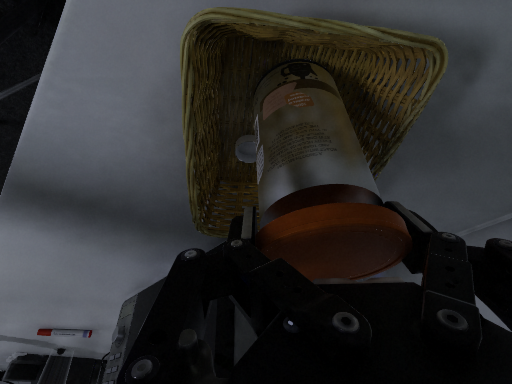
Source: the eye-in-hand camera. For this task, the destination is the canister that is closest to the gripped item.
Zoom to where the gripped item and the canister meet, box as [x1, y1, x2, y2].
[210, 90, 440, 320]
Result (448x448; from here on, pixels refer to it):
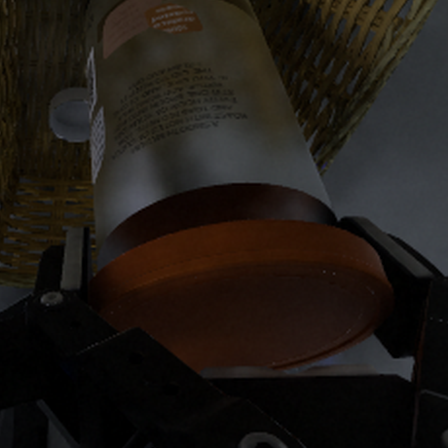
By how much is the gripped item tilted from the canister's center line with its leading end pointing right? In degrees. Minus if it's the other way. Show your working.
Leading end at [225, 298]
10 mm back along its center line: [232, 334]
If it were straight, that would be at [233, 333]
The difference has a component of 0.8 px left
At about 4.04 px/mm, that's 0.8 / 4.04 = 0.2 mm
Its tail end leans asin(0.2 / 10) = 1° that way, so its leading end points right
Final answer: 1
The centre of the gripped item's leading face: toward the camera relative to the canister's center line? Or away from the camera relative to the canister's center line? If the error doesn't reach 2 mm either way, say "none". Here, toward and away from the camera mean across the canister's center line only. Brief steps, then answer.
Leading end at [225, 298], canister at [215, 259]
Gap along the axis ≈ 19.6 mm
Pushed straight on, it lands at [212, 237]
Its miss has a component of 22.6 px toward the camera
Scale that way ≈ 1.8 px/mm
Offset = 22.6 / 1.8 = 12.6 mm
Final answer: Toward
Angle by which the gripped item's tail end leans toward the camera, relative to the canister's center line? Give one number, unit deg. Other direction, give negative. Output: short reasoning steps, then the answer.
If it were straight, the gripped item would be seen about 63° from end-on
It's seen about 66° from end-on
Its tail end leans 66 - 63 = 3° away from the camera, so its leading end points toward the camera
Final answer: -3
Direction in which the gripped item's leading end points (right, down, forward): [-0.03, -0.81, 0.59]
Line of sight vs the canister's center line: 59°
